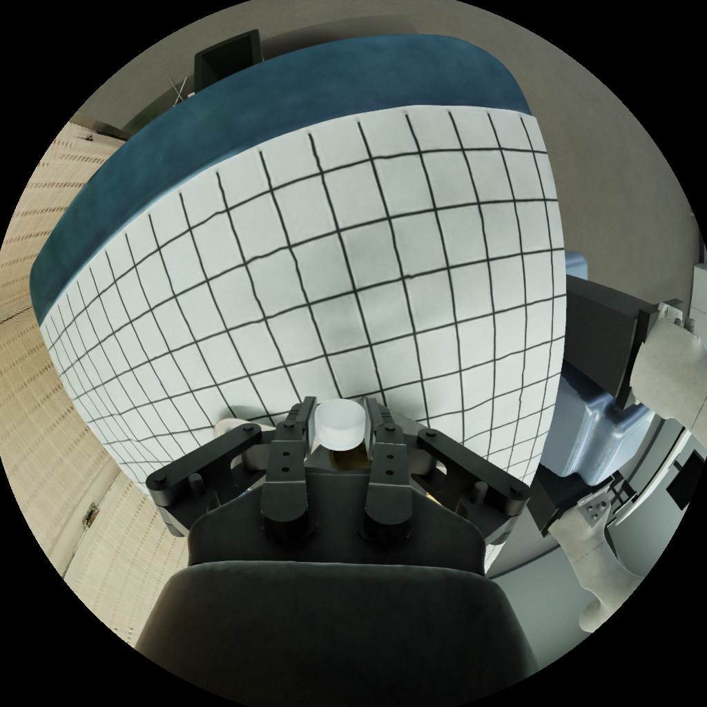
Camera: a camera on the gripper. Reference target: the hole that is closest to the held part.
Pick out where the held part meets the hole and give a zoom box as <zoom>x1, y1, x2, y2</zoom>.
<zoom>240, 350, 410, 520</zoom>
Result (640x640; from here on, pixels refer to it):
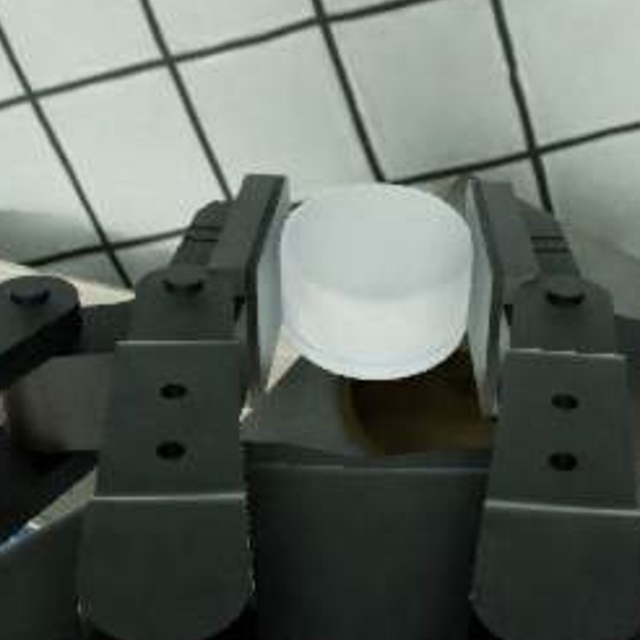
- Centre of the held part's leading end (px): (374, 313)
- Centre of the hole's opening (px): (441, 407)
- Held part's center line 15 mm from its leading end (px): (376, 243)
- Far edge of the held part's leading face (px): (401, 258)
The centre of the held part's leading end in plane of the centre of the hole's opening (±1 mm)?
No
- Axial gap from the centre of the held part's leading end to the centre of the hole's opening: 15.0 mm
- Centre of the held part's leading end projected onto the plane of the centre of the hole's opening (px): (351, 372)
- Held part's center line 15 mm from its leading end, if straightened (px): (401, 246)
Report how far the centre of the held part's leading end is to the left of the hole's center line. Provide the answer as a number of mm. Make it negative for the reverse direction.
16.9
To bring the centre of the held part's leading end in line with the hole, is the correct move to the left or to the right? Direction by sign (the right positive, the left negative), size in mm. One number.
16.9
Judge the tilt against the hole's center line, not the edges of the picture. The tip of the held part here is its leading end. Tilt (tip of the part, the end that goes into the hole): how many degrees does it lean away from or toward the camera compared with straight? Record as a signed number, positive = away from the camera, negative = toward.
5°
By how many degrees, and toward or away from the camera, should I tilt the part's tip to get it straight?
5 degrees, toward the camera.
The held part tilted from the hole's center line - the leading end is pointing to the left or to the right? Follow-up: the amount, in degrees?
Right, 14 degrees
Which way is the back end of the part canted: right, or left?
It's canted left.
